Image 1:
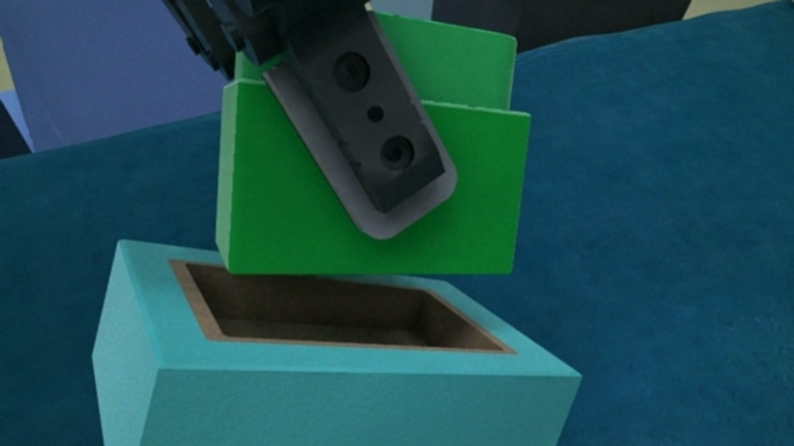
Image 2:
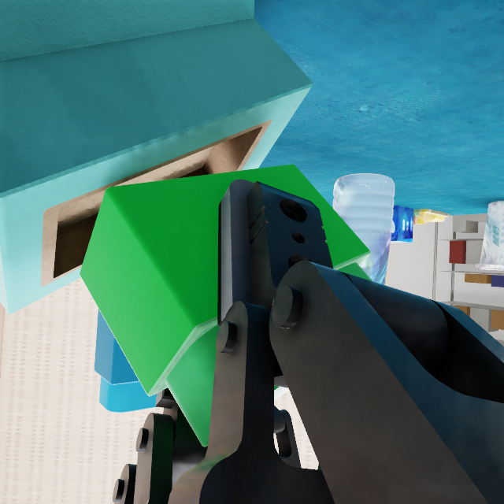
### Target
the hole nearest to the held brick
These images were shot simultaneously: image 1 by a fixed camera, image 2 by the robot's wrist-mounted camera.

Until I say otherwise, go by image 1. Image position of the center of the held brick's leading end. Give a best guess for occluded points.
(361, 258)

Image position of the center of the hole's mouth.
(349, 308)

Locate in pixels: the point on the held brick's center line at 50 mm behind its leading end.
(380, 32)

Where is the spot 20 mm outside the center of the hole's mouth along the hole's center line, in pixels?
(375, 223)

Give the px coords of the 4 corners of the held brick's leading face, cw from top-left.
(215, 242), (451, 246), (513, 274), (228, 274)

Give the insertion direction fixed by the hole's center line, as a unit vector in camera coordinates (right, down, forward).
[-0.29, 0.94, 0.17]

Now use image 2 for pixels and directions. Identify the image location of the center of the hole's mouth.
(163, 198)

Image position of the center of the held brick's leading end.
(196, 213)

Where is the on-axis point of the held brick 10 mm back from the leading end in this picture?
(216, 240)

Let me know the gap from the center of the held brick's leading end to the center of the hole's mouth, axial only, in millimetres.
10.4 mm

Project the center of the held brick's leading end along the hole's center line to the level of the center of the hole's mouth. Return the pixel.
(173, 185)

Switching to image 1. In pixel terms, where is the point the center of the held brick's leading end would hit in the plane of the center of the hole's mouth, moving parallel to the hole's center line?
(348, 299)

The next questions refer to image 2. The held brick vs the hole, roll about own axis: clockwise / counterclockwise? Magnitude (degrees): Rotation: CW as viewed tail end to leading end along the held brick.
clockwise, 9.8°

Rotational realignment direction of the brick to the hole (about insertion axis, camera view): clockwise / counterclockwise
counterclockwise

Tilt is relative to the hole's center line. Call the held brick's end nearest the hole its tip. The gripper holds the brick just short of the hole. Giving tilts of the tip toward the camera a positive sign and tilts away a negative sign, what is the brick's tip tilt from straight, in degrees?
-11.5°

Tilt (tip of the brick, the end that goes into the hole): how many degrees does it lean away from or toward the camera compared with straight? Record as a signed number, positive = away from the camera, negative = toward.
11.5°

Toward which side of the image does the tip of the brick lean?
Right

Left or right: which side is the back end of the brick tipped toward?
Left

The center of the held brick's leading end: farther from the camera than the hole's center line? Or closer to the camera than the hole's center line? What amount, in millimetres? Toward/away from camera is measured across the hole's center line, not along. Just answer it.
closer, 2.9 mm
